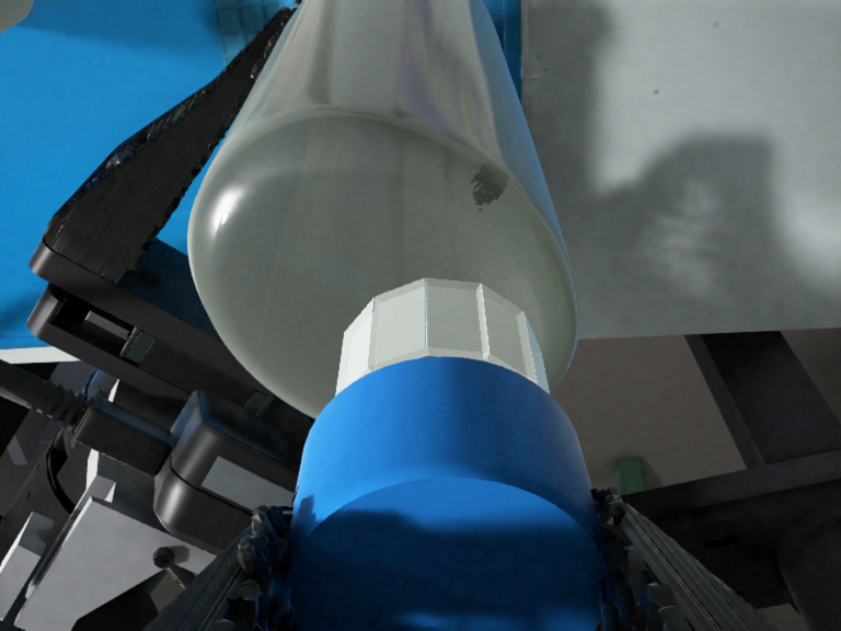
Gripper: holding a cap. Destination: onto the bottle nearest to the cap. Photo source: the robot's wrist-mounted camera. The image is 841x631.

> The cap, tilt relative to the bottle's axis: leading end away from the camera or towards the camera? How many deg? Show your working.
Leading end at (442, 475)
20 mm back along its center line: (447, 591)
If it were straight, that would be at (445, 601)
The difference has a component of 9.2 px towards the camera
At about 5.52 px/mm, that's 9.2 / 5.52 = 1.7 mm
Its tail end leans asin(1.7 / 20) = 5° that way, so its leading end points away from the camera
Answer: Away, 5°
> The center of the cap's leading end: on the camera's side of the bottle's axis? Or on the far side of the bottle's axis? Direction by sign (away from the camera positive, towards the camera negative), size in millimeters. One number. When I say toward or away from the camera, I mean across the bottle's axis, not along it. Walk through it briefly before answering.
Leading end at (442, 475), bottle at (442, 438)
Gap along the axis ≈ 7.3 mm
Pushed straight on, it lands at (440, 438)
Its miss has a component of 0.3 px away from the camera
Scale that way ≈ 5.18 px/mm
Offset = 0.3 / 5.18 = 0.1 mm
Answer: +0.1
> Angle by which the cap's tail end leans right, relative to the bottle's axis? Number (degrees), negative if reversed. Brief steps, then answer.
Leading end at (442, 475)
20 mm back along its center line: (447, 591)
If it were straight, that would be at (445, 601)
The difference has a component of 1.6 px right
At about 8.71 px/mm, that's 1.6 / 8.71 = 0.2 mm
Its tail end leans asin(0.2 / 20) = 1° that way, so its leading end points left
Answer: +1
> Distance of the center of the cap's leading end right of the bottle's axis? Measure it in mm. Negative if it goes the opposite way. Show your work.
Leading end at (442, 475), bottle at (442, 438)
Gap along the axis ≈ 7.3 mm
Pushed straight on, it lands at (440, 438)
Its miss has a component of 1.5 px left
Scale that way ≈ 6.96 px/mm
Offset = 1.5 / 6.96 = 0.2 mm
Answer: -0.2
